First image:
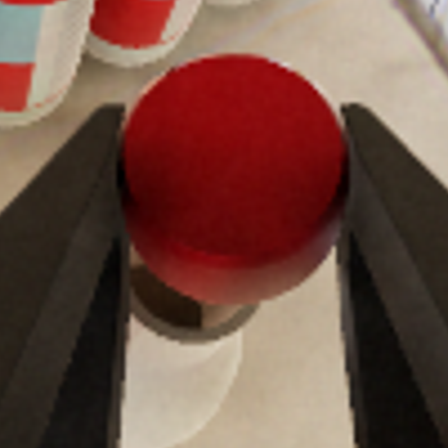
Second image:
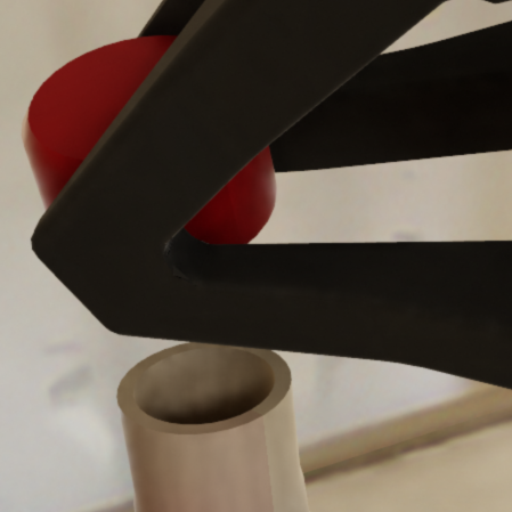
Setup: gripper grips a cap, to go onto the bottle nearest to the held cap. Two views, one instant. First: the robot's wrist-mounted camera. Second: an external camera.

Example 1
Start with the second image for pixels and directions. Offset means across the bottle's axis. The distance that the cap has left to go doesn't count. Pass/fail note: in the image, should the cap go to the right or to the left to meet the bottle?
To the right

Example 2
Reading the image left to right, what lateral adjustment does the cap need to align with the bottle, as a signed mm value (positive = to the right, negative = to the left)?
+1.5 mm

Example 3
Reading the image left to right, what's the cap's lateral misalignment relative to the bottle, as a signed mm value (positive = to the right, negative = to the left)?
-1.5 mm

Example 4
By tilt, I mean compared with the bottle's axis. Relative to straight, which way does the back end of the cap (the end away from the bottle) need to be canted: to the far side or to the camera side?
Far side

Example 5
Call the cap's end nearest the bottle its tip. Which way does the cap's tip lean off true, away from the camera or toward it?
Away

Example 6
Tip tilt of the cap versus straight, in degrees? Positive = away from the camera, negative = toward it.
+14°

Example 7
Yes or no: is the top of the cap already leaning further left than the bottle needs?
yes
